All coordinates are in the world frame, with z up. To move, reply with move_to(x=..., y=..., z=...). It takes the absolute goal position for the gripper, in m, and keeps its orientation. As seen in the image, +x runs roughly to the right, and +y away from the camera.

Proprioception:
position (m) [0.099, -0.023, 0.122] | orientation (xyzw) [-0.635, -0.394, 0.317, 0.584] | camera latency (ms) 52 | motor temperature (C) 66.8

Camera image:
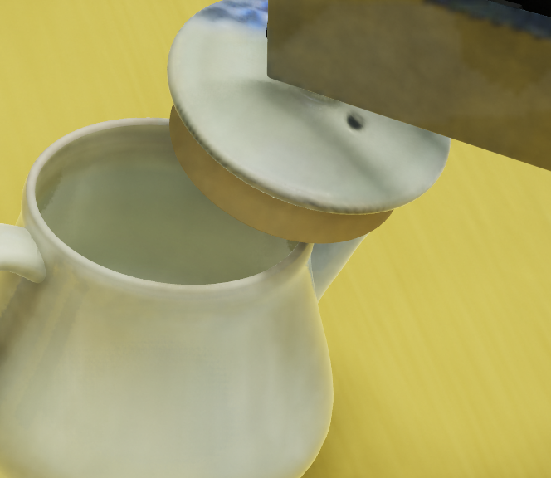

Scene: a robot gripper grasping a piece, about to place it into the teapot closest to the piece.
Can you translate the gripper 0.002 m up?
move_to(x=0.099, y=-0.023, z=0.124)
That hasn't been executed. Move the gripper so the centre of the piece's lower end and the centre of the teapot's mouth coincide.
move_to(x=0.075, y=-0.032, z=0.113)
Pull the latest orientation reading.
[-0.635, -0.394, 0.317, 0.584]
